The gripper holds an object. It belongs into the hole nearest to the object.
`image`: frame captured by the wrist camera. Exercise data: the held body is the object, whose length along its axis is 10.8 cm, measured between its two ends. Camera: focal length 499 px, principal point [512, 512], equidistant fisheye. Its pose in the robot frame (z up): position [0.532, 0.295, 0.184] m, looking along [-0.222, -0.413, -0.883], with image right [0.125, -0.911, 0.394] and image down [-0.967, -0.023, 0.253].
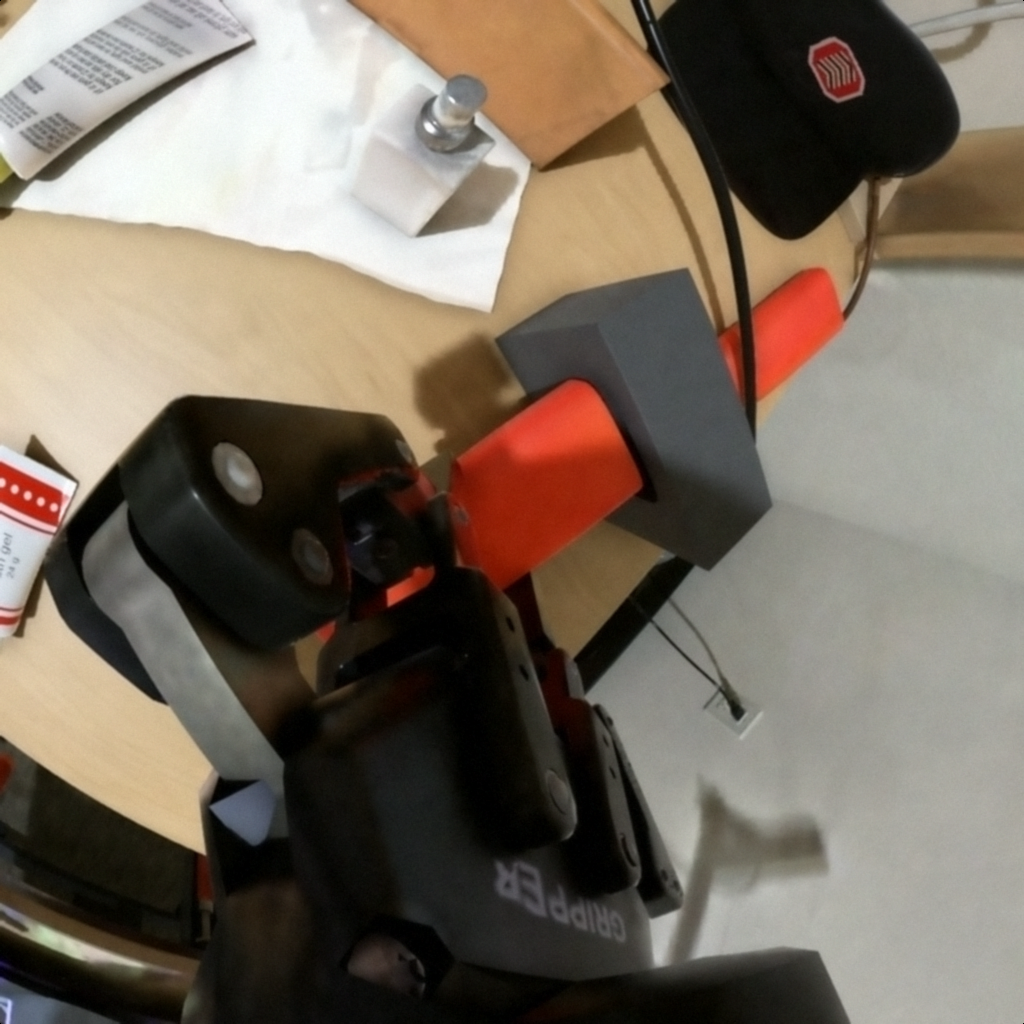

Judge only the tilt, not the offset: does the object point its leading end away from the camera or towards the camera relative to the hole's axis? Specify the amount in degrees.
Towards, 4°
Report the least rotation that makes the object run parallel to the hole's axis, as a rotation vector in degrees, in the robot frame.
[3, 2, 0]
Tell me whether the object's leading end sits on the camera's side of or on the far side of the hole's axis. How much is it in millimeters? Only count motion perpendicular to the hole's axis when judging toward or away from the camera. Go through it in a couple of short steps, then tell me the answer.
Leading end at [607, 434], hole at [620, 450]
Gap along the axis ≈ 2.6 mm
Pushed straight in, it lands at [613, 429]
Its miss has a component of 7.3 px towards the camera
Scale that way ≈ 1.28 px/mm
Offset = 7.3 / 1.28 = 5.7 mm
Final answer: Camera's side, 5.7 mm
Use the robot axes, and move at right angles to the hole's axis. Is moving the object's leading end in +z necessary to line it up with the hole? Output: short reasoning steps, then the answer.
Move down in the image ≈ 6.7 mm, along [-0.68, -0.57, 0.46]
Move away from the camera ≈ 5.7 mm, along [-0.35, -0.29, -0.89]
z: 6.7 × 0.46 + 5.7 × -0.89 = -2.0 mm
Final answer: No
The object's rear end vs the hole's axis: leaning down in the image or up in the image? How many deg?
Up, 2°
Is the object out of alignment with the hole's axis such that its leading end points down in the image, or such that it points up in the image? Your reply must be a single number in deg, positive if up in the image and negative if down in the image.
-2
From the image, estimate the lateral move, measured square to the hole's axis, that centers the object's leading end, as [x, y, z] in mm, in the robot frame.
[-6.6, -5.5, -2.0]
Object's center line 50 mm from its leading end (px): [478, 528]
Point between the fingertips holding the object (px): [467, 532]
